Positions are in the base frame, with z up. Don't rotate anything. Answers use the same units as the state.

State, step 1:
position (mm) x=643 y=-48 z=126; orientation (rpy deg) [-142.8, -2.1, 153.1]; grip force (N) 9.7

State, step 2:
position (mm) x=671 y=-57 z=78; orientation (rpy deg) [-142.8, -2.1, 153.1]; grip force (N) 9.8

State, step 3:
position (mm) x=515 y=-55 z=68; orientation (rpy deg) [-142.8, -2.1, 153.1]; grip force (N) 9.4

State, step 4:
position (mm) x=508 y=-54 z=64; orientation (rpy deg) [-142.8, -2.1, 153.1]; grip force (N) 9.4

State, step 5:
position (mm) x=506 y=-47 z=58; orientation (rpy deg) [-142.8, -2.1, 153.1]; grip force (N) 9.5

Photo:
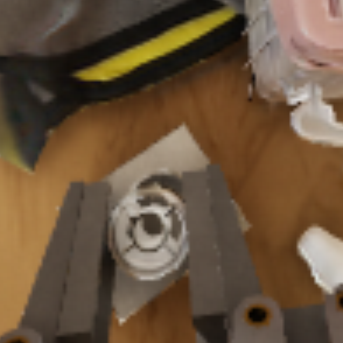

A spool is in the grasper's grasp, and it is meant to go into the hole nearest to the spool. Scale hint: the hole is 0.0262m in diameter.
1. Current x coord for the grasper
506
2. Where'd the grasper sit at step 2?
x=671 y=-57 z=78
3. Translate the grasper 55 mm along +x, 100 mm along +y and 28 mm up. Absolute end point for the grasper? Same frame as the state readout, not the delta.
x=561 y=53 z=86
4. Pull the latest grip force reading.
9.5 N
